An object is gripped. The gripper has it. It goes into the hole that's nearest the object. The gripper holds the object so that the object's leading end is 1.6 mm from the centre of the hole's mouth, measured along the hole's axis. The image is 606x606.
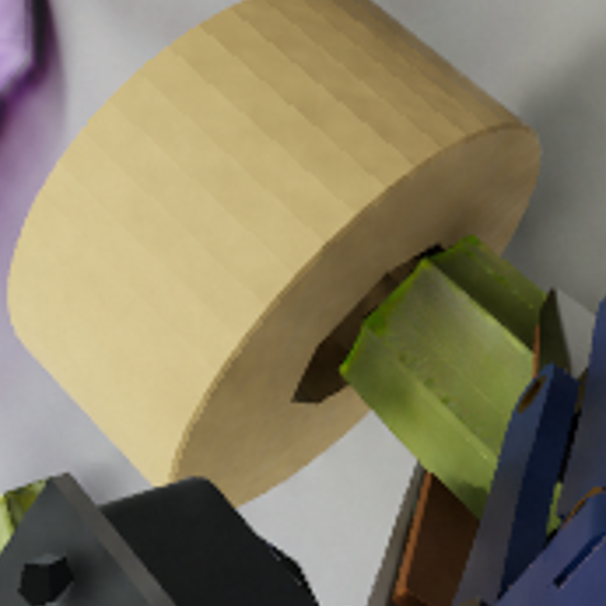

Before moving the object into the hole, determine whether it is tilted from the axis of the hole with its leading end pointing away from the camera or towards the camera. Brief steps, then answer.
If it were straight, the object would be seen about 75° from end-on
It's seen about 72° from end-on
Its back end leans 75 - 72 = 3° towards the camera, so its leading end points away from the camera
So: Away
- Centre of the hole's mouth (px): (374, 329)
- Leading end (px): (410, 308)
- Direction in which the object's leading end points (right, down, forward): [-0.70, -0.64, 0.32]
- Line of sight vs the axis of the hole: 74°
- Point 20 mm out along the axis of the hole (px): (448, 398)
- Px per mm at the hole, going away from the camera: 1.4
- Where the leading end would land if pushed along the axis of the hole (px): (404, 303)
